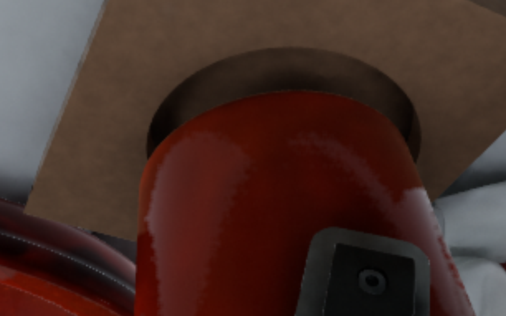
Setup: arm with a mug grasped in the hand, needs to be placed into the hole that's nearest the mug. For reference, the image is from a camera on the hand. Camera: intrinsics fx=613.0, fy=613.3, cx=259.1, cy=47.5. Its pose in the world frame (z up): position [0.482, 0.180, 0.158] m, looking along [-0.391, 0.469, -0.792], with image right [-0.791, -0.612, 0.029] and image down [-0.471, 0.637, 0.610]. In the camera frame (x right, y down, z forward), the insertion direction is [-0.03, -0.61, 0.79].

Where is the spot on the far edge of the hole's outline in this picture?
[289, 237]
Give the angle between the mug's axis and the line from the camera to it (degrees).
54
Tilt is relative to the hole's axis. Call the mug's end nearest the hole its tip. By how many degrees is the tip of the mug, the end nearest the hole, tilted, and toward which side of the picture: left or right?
5° to the left
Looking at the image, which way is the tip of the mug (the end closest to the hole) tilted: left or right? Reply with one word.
left
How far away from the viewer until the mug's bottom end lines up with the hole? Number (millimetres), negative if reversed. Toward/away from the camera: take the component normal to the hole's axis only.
-1.5
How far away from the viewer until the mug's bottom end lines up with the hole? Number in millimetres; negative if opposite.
-1.5
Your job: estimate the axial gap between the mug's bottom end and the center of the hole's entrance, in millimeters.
7.2
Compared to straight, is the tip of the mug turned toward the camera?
Yes
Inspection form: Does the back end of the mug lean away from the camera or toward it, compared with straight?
The back end leans 5° away from the camera.
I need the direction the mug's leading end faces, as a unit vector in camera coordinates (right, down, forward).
[-0.13, -0.66, 0.74]
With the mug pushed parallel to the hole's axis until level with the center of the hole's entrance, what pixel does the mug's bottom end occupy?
[273, 159]
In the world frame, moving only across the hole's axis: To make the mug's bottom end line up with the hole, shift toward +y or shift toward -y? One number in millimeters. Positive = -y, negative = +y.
+3.3
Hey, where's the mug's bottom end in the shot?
[274, 177]
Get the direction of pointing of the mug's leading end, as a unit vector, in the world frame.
[0.12, 0.00, -0.99]
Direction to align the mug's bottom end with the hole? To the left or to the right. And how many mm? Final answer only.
3.2 mm right
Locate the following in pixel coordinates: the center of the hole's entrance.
[283, 155]
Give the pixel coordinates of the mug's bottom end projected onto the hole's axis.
[285, 173]
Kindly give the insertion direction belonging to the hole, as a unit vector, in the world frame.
[0.00, 0.00, -1.00]
